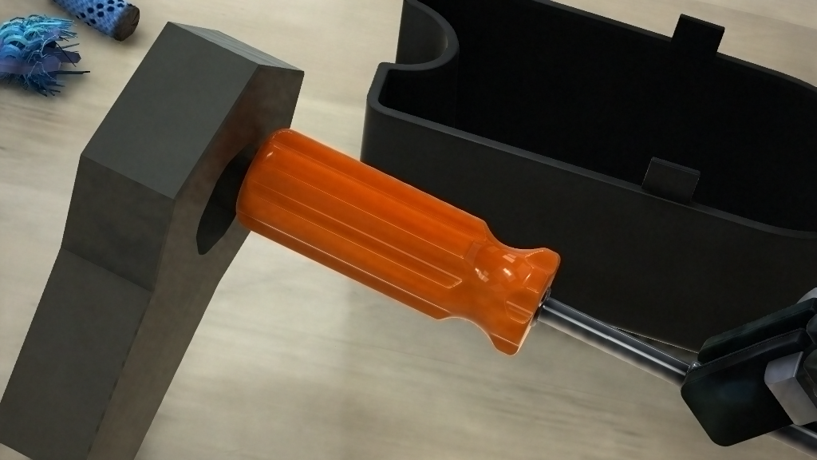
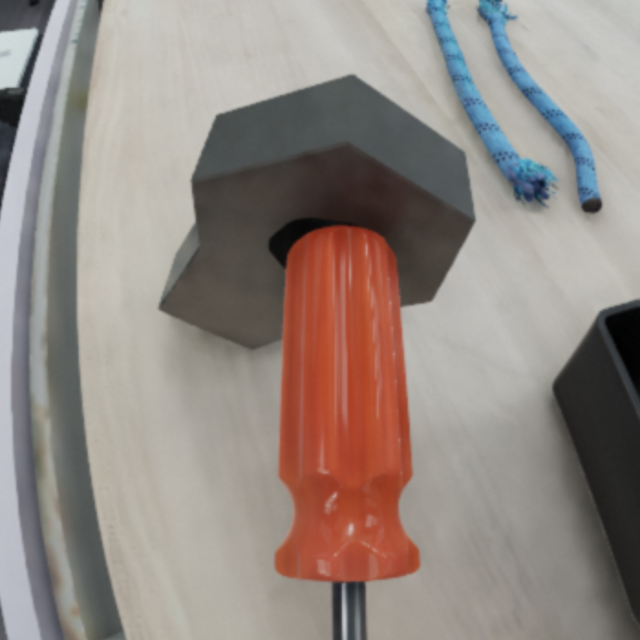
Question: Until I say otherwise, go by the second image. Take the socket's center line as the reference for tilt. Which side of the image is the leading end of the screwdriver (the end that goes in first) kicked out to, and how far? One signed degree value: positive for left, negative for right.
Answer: 4.9°

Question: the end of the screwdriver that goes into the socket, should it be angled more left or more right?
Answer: right

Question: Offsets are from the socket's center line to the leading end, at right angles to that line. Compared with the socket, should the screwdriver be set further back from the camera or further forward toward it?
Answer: Further back

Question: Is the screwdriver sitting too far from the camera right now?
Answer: No

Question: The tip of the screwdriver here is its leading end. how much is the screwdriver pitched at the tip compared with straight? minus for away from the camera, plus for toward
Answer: +4.0°

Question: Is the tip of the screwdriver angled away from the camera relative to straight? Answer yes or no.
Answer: no

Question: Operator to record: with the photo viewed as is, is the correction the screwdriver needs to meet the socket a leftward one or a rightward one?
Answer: Leftward

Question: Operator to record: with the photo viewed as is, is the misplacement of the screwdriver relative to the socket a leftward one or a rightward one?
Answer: Rightward

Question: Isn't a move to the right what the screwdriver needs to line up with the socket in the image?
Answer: No
